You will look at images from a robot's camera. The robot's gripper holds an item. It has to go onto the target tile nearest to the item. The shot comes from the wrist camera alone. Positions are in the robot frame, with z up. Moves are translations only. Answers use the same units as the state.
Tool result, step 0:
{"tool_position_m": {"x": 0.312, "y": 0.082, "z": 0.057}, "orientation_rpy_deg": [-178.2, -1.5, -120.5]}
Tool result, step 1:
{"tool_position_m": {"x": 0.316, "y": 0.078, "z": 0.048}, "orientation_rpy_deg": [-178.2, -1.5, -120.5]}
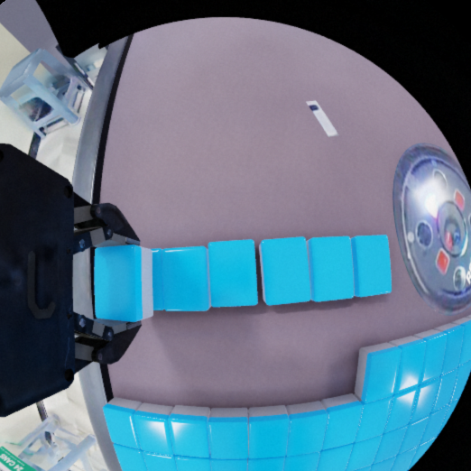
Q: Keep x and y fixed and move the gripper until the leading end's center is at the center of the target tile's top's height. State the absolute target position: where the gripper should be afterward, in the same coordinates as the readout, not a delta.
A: {"x": 0.316, "y": 0.078, "z": 0.035}
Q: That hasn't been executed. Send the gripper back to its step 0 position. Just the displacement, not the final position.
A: {"x": -0.004, "y": 0.004, "z": 0.009}
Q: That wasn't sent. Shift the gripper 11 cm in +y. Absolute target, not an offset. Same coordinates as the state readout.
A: {"x": 0.316, "y": 0.188, "z": 0.048}
